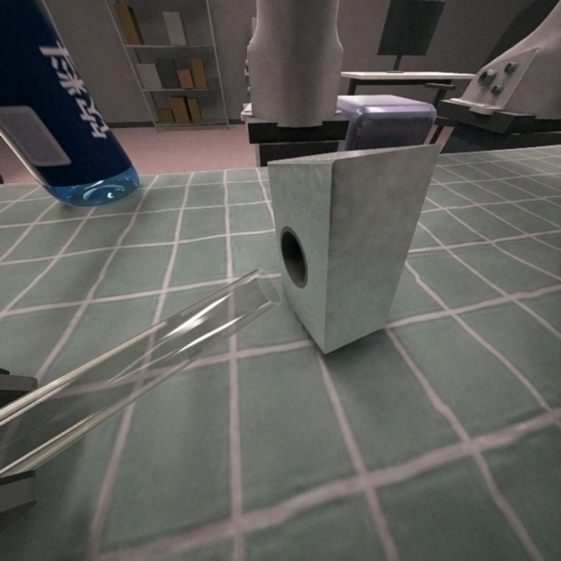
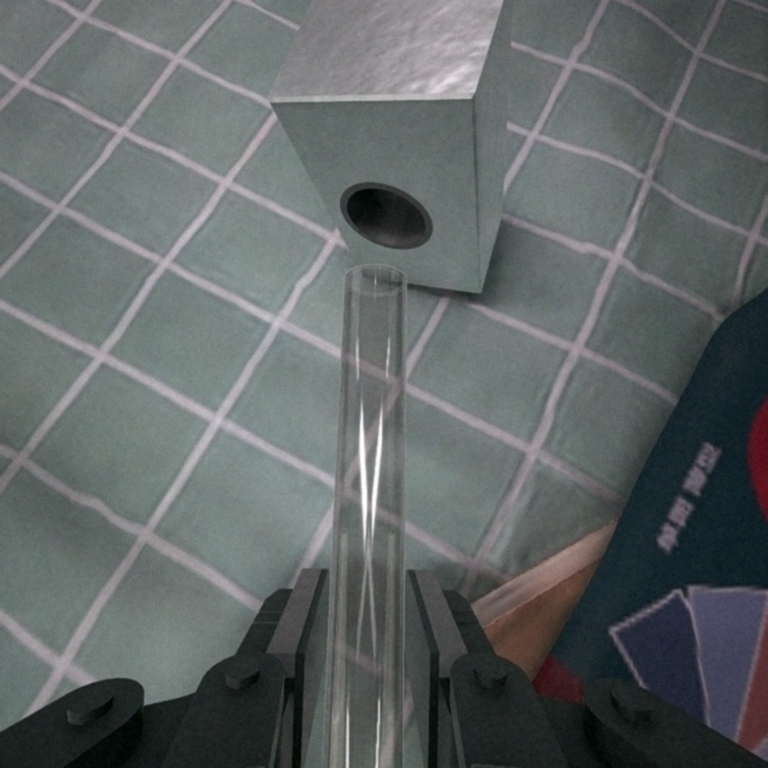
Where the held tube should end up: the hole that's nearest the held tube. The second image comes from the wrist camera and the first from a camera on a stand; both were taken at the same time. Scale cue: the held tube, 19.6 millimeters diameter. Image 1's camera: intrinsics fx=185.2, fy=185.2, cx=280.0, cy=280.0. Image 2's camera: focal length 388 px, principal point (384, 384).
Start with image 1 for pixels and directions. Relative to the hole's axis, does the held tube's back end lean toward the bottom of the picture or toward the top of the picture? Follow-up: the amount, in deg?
Down, 12 degrees
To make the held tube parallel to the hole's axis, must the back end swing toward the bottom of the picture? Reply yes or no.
No
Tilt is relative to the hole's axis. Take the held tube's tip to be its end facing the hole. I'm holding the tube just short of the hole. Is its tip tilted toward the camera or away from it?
Away from the camera.
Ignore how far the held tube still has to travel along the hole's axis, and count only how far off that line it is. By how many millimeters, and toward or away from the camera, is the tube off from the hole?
9.4 mm away from the camera.
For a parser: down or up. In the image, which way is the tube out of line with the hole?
down
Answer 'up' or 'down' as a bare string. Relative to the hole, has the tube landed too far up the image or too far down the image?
down
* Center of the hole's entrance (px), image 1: (292, 258)
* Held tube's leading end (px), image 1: (268, 286)
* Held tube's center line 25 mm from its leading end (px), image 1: (218, 317)
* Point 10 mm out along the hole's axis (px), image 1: (270, 264)
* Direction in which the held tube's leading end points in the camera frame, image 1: [0.78, -0.48, 0.41]
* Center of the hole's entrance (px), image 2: (385, 219)
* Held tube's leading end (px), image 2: (375, 279)
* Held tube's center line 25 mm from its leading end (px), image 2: (373, 358)
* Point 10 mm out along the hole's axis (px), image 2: (375, 250)
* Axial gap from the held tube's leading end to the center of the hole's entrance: 11.8 mm
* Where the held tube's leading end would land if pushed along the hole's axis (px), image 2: (386, 246)
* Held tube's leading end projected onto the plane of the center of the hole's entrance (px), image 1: (291, 279)
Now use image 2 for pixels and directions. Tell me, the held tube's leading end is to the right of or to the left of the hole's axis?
Right
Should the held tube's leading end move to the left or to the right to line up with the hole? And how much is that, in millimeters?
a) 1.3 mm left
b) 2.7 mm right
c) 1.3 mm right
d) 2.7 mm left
d
